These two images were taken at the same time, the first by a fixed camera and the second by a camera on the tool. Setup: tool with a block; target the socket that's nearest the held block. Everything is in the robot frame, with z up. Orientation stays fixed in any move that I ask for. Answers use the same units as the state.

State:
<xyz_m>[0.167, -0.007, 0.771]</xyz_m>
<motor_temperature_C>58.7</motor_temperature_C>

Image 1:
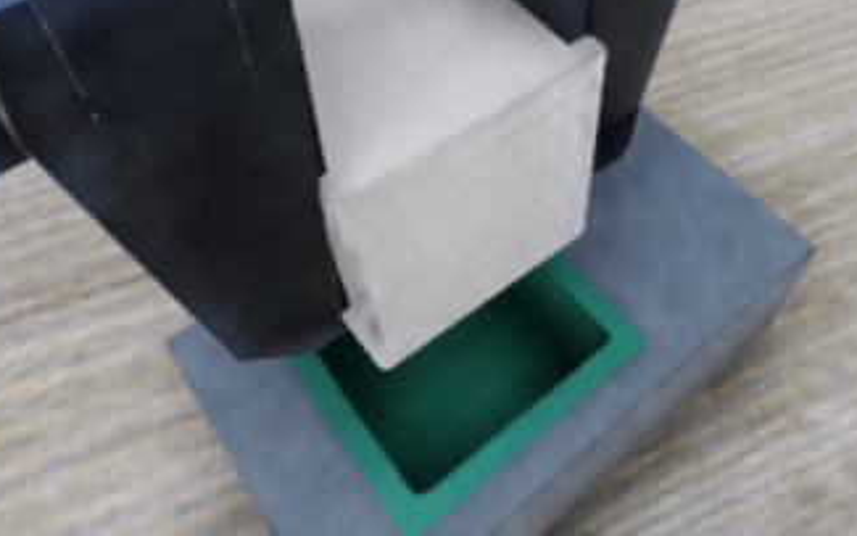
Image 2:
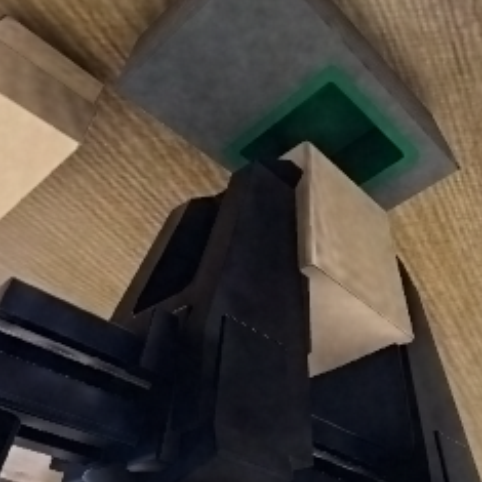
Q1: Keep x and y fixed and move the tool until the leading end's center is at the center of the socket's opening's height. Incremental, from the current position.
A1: [0.000, 0.000, -0.015]
